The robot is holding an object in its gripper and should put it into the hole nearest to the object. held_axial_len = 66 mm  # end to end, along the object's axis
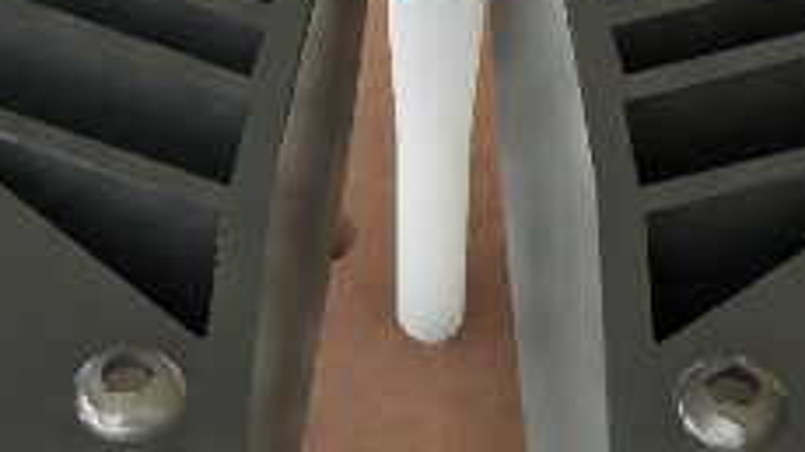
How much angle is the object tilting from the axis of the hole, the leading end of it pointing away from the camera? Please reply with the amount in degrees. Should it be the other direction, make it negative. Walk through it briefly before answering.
If it were straight, the object would be seen about 36° from end-on
It's seen about 29° from end-on
Its rear end leans 36 - 29 = 7° toward the camera, so its leading end points away from the camera
=> 7
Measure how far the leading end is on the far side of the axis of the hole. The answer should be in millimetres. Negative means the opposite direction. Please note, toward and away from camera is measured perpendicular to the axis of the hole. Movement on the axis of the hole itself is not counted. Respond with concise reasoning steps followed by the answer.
Leading end at [430, 314], hole at [313, 234]
Gap along the axis ≈ 1.0 mm
Pushed straight in, it lands at [430, 323]
Its miss has a component of 94.4 px toward the camera
Scale that way ≈ 11.36 px/mm
Offset = 94.4 / 11.36 = 8.3 mm
=> -8.3
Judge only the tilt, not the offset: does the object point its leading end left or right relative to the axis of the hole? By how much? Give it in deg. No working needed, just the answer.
1° left
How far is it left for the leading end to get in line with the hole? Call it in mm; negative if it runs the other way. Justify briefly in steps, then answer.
Leading end at [430, 314], hole at [313, 234]
Gap along the axis ≈ 1.0 mm
Pushed straight in, it lands at [430, 323]
Its miss has a component of 113.4 px right
Scale that way ≈ 14.01 px/mm
Offset = 113.4 / 14.01 = 8.1 mm
=> 8.1
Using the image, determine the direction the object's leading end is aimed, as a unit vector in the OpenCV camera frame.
[0.02, 0.64, 0.77]
